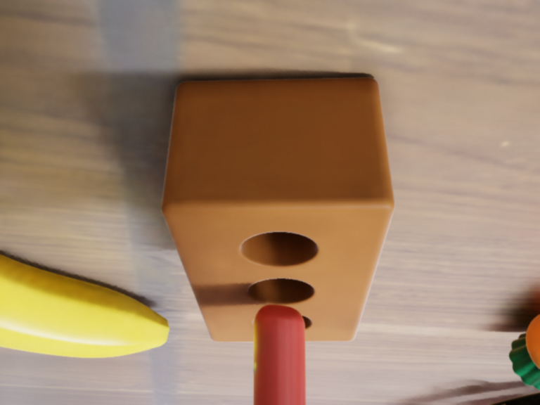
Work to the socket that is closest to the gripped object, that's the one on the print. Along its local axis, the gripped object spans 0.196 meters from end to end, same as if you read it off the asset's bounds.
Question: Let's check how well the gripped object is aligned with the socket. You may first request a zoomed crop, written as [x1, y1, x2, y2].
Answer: [190, 215, 380, 405]
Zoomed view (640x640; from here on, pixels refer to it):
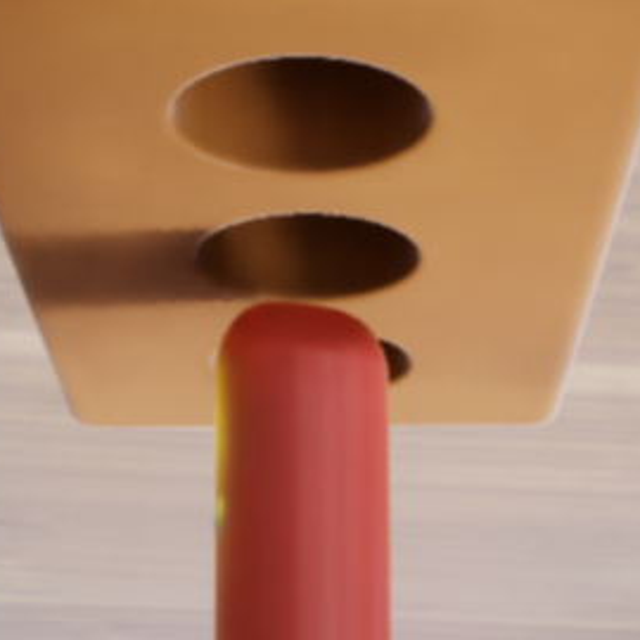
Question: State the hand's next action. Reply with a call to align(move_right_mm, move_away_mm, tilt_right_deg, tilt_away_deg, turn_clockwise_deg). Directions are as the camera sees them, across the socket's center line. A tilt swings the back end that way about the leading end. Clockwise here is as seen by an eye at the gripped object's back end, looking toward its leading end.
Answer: align(0.5, -0.4, 5, -6, 0)
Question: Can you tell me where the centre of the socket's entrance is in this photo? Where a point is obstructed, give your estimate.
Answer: [306, 259]
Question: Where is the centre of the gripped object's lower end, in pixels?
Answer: [301, 308]
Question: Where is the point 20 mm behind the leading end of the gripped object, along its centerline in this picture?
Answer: [283, 541]
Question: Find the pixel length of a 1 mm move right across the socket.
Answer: 11.2
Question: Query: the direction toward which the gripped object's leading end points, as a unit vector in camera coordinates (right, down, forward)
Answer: [0.08, -0.89, 0.44]
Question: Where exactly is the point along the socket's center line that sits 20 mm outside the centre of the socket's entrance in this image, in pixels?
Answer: [307, 481]
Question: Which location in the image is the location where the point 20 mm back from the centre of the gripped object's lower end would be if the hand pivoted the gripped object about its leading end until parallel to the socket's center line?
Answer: [302, 537]
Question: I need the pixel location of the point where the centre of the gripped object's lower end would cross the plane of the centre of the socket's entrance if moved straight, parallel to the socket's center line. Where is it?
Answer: [301, 260]
